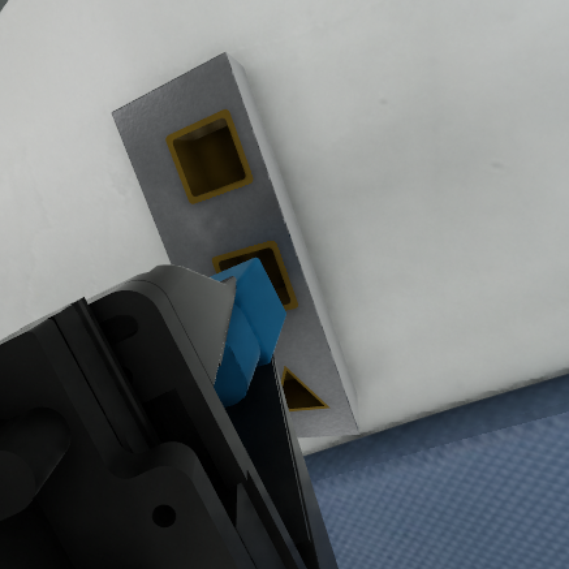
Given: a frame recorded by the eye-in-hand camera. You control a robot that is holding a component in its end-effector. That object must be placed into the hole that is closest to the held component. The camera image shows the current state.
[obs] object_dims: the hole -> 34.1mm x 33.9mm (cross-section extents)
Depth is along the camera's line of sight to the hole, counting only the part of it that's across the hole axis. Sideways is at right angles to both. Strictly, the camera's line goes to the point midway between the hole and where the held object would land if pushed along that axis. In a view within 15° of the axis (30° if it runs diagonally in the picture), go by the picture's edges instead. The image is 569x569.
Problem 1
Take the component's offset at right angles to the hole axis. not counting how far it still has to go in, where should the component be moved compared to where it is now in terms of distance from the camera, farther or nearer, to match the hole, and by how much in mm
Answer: farther, 2.5 mm
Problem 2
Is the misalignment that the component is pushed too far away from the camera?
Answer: No
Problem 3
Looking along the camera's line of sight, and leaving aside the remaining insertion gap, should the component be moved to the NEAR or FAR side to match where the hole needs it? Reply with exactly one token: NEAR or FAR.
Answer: FAR
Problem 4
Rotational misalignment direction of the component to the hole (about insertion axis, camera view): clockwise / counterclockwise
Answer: counterclockwise
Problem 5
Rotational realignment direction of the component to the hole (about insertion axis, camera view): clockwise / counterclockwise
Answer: clockwise
